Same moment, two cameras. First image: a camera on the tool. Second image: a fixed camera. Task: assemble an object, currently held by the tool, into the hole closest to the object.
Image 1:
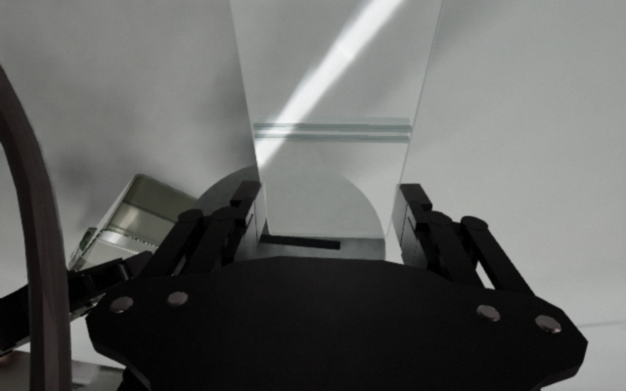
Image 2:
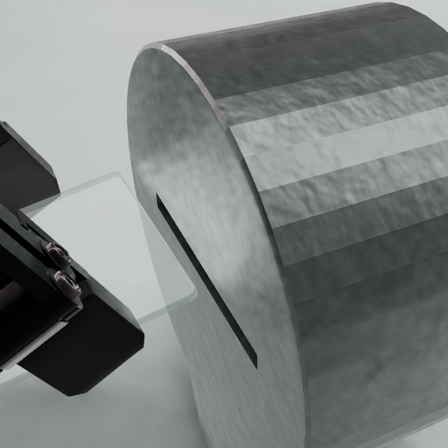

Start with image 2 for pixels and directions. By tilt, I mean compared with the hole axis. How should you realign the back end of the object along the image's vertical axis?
Tilt it up
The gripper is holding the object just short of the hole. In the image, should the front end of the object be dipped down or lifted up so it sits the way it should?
down
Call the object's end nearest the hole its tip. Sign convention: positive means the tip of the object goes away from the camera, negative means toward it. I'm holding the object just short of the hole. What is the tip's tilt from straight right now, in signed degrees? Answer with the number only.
-5.7
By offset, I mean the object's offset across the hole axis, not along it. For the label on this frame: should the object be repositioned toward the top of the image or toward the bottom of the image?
Bottom
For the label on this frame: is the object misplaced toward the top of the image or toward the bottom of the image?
Top
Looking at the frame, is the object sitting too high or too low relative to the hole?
Too high
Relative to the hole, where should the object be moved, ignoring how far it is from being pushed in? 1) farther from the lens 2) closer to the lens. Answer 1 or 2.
2
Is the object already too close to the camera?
No
